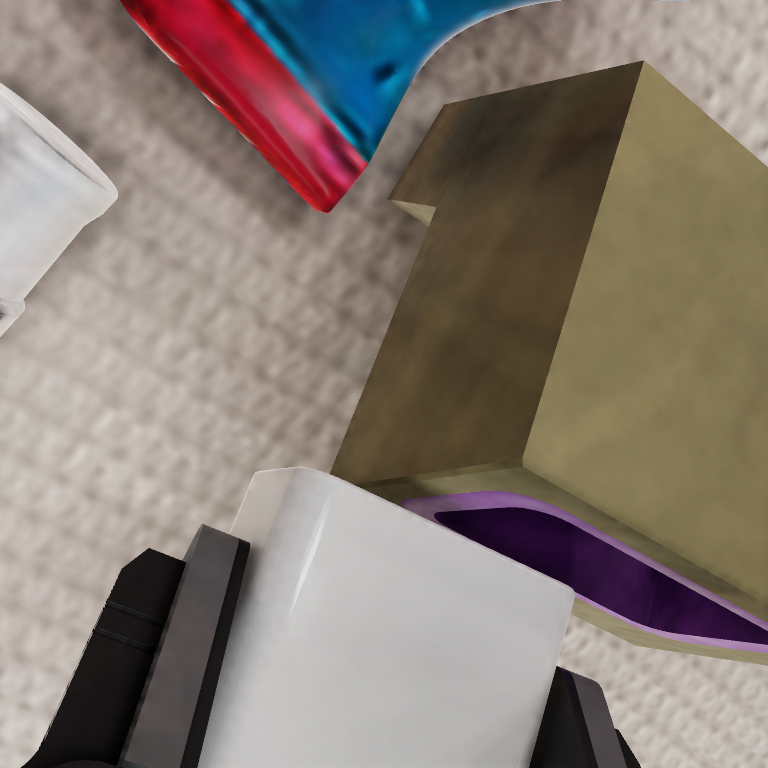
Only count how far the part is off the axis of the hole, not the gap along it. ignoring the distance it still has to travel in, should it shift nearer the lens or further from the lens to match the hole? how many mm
further from the lens, 3.5 mm
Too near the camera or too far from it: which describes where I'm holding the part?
Too near the camera.
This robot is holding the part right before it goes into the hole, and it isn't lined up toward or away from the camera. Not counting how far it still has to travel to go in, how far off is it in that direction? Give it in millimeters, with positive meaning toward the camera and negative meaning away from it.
+3.5 mm
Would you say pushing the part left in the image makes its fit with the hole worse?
Yes
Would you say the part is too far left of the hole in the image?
Yes
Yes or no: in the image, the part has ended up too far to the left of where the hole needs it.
Yes
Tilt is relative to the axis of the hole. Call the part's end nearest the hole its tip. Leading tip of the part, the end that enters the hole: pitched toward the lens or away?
Toward the lens
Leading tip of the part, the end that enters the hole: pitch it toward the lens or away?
Away
